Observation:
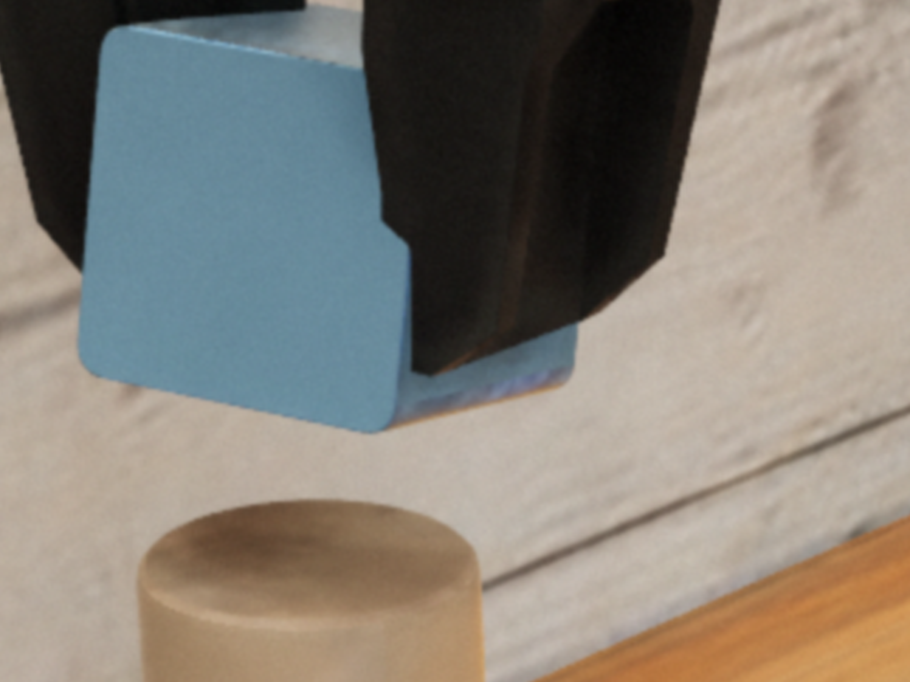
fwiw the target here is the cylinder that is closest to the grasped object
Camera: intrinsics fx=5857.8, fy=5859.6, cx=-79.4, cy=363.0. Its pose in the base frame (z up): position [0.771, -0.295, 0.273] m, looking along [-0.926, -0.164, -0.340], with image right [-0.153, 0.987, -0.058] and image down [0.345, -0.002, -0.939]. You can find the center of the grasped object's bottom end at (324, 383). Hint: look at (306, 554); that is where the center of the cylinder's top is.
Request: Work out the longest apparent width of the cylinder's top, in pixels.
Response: 342 px

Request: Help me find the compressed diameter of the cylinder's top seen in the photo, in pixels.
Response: 126 px

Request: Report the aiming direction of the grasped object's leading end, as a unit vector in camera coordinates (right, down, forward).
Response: [-0.07, 0.98, 0.20]

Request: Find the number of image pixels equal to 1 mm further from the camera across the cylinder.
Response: 4.5

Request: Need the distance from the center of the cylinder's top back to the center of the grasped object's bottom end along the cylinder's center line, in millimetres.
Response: 15.8 mm

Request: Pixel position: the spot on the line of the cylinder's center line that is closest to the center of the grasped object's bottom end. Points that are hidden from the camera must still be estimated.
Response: (299, 376)

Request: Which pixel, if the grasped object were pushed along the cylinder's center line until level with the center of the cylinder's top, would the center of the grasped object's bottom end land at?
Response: (331, 562)

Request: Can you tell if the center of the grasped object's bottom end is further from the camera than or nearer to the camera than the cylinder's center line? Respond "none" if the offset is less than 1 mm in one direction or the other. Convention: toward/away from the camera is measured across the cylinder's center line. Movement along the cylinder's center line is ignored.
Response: Nearer

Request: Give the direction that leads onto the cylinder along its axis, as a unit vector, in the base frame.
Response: [0.00, 0.00, -1.00]

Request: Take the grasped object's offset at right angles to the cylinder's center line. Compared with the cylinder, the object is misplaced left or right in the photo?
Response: Right

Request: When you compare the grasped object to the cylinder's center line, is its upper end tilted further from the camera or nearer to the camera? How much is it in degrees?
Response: Further, 9.0°

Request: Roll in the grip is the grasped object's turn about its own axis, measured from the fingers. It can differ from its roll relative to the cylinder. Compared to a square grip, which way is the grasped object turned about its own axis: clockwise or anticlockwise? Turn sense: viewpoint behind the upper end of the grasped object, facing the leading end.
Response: Anticlockwise

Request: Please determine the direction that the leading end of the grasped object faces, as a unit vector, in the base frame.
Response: [0.17, -0.11, -0.98]

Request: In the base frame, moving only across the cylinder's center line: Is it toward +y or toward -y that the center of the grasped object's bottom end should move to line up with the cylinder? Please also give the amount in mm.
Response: -y, 2.2 mm

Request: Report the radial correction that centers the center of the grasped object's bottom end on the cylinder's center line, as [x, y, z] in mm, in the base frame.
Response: [-1.7, -2.2, 0.0]

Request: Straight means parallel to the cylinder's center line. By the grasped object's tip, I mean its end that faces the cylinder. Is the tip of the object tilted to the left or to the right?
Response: The tip is tilted to the left.
